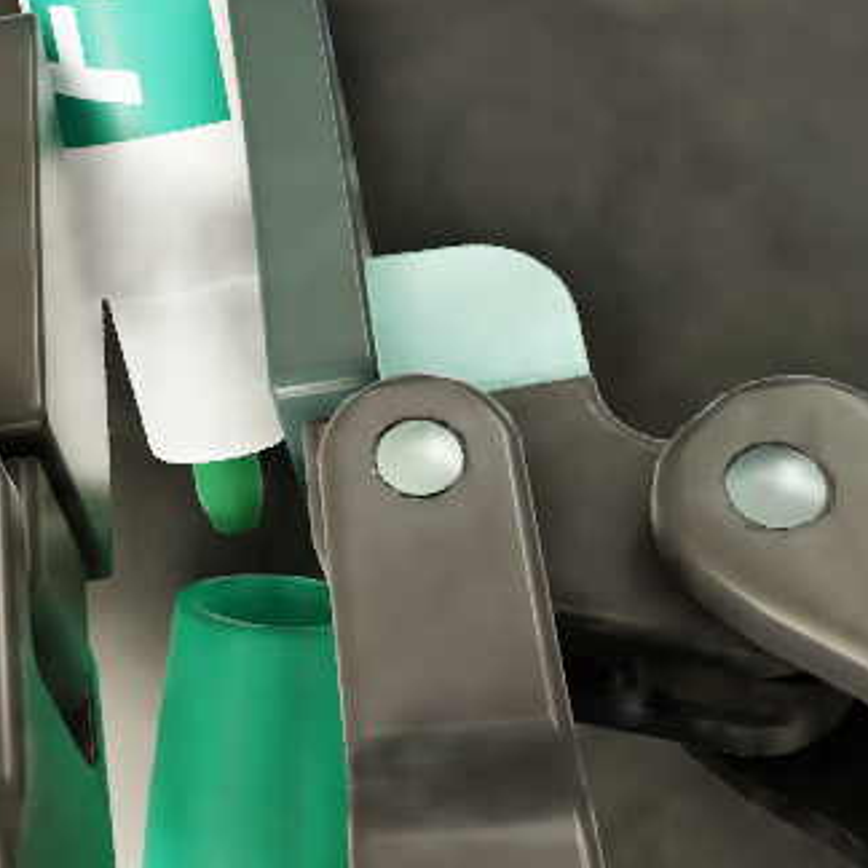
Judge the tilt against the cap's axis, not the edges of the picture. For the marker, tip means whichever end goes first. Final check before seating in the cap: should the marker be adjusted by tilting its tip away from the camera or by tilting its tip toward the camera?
It should be adjusted by tilting its tip 3.2° toward the camera.
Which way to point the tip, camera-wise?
Toward the camera.
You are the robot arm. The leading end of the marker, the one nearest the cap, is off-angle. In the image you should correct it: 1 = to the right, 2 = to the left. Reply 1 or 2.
2
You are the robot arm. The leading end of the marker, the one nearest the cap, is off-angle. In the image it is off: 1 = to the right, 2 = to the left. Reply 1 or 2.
1
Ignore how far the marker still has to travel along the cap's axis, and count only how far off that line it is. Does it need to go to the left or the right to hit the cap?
right
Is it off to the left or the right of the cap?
left
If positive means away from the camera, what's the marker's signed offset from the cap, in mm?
+1.4 mm
